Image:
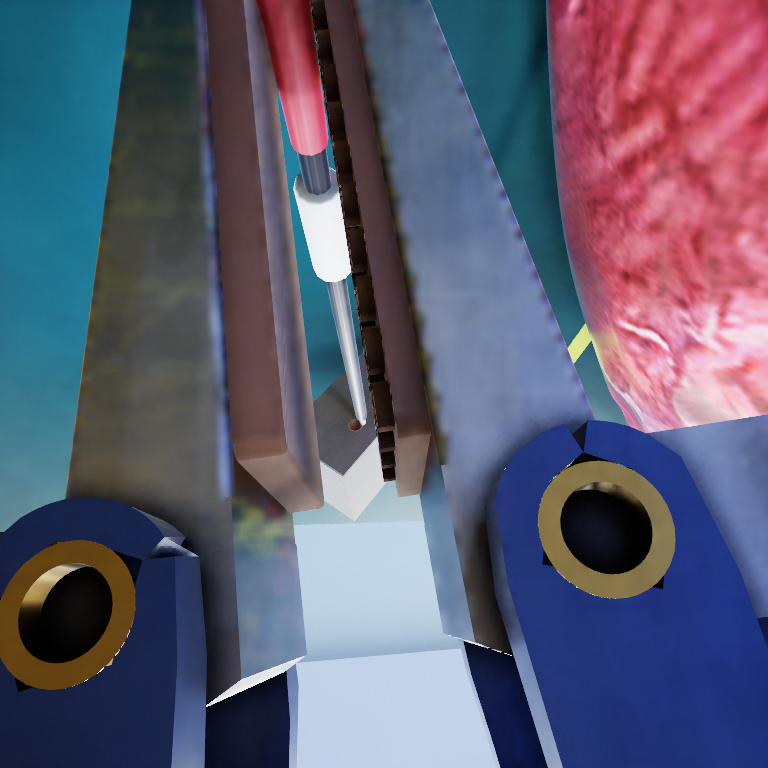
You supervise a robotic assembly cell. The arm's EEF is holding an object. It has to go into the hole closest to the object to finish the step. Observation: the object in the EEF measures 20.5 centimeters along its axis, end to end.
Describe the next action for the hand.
Swing the object's tail end 20° farther from the camera, pivoting on its leading end. Move the object 3.0 mm left. Then push it straight in.
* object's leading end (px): (362, 422)
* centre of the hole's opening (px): (355, 425)
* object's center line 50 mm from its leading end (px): (354, 380)
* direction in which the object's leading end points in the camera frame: [0.01, 0.31, 0.95]
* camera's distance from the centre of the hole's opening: 22.7 cm
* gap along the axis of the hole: 1.1 mm
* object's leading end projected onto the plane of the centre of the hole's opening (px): (363, 424)
